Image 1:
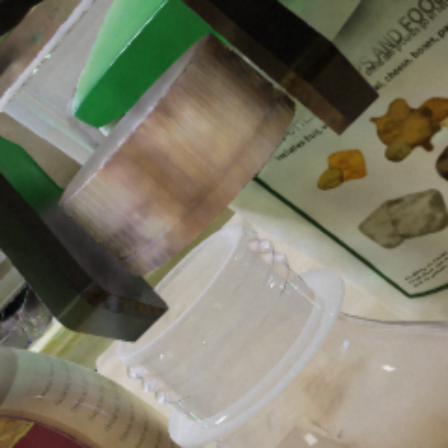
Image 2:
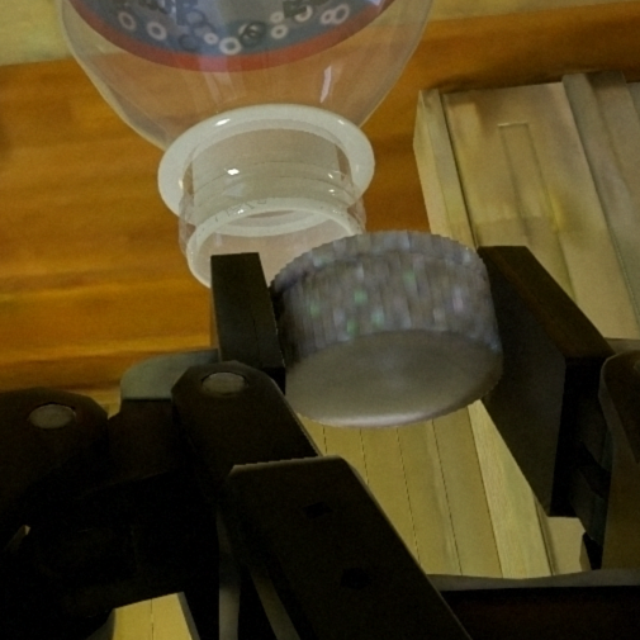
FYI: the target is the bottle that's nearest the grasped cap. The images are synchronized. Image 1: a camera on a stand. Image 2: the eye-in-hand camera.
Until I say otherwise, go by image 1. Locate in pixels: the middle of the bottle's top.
(176, 291)
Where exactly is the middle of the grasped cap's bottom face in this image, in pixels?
(211, 191)
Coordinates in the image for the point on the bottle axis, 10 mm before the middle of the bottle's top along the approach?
(122, 244)
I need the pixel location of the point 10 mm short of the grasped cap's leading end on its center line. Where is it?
(156, 142)
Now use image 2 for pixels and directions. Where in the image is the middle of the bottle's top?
(275, 255)
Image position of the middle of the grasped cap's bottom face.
(374, 288)
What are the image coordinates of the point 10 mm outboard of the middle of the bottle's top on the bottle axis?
(282, 317)
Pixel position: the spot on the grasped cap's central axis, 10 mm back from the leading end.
(385, 352)
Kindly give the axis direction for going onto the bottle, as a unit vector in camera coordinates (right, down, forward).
[-0.04, -0.82, 0.57]
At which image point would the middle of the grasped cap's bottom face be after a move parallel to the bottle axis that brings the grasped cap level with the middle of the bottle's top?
(368, 251)
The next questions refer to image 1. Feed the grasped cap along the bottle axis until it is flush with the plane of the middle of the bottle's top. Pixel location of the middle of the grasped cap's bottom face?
(245, 221)
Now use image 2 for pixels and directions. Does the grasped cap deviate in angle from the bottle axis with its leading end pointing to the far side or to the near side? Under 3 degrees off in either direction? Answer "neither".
neither
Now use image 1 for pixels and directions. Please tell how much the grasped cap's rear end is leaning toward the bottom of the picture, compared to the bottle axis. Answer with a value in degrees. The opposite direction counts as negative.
0
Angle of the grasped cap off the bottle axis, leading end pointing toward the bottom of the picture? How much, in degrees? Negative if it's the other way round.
0
